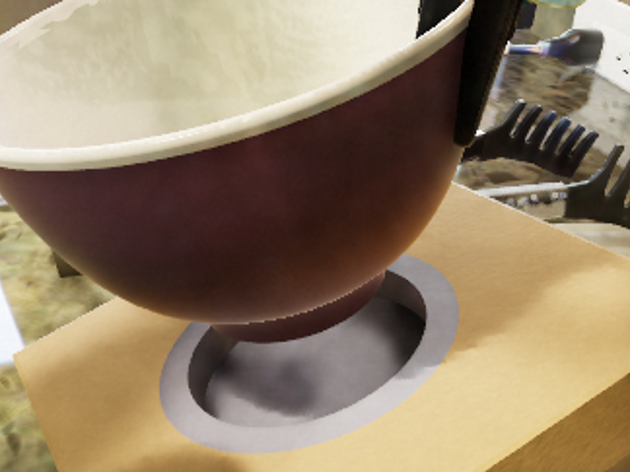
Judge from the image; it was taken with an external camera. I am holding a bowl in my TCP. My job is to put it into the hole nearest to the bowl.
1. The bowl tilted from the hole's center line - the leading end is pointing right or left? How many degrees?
left, 3°

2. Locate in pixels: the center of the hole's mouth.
[303, 338]

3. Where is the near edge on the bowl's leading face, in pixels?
[314, 335]

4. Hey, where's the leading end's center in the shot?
[292, 281]

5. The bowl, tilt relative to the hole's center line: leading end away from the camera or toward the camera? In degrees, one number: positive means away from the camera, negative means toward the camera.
3

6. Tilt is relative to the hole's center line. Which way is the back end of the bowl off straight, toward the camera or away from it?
Toward the camera, by 3°.

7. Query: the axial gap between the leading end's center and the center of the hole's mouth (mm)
14.1 mm

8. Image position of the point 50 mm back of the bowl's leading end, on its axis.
[233, 89]

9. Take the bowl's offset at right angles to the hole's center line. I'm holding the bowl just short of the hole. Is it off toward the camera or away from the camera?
It's off away from the camera.

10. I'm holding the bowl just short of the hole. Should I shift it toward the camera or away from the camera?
I should shift it toward the camera.

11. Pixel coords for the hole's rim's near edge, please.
[333, 414]

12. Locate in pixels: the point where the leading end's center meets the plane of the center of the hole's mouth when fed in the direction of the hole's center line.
[308, 322]
